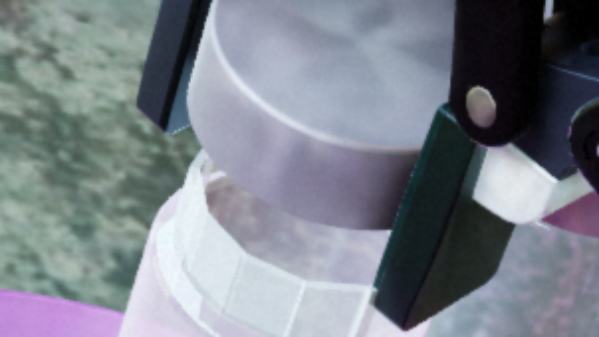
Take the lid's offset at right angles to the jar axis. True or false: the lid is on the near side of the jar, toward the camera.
False
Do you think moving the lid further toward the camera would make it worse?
No
